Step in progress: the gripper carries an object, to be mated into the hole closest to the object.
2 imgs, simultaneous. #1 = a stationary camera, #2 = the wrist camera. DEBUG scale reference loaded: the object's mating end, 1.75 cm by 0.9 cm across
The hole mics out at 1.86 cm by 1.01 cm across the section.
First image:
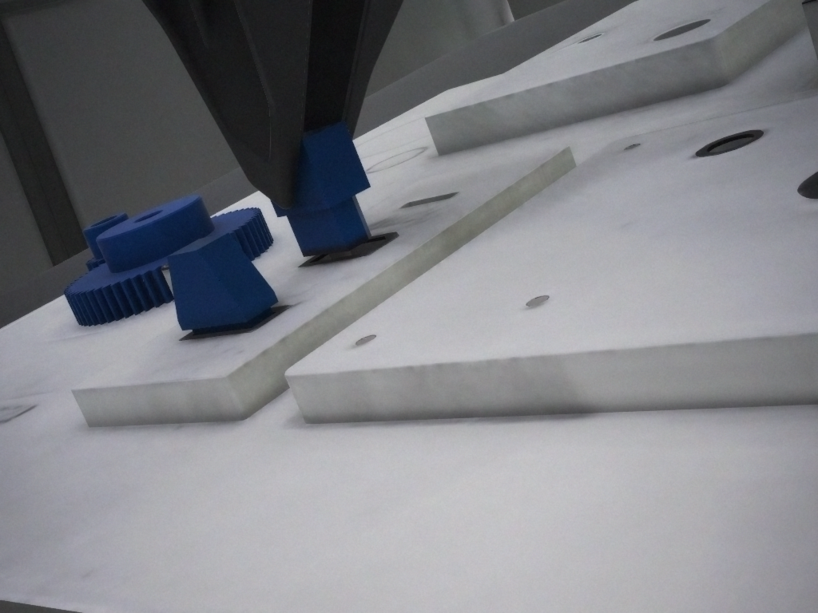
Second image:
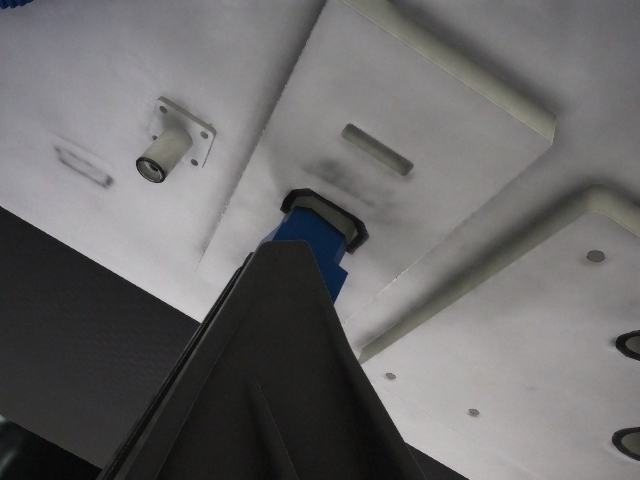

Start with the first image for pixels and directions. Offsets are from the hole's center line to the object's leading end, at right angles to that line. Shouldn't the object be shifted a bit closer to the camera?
No
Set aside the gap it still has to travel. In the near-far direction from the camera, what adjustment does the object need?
Move it farther from the camera.
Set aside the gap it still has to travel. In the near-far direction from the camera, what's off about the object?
It's too near the camera.
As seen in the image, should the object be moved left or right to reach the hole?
Right
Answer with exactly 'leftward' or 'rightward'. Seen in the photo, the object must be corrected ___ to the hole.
rightward
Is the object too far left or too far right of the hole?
left
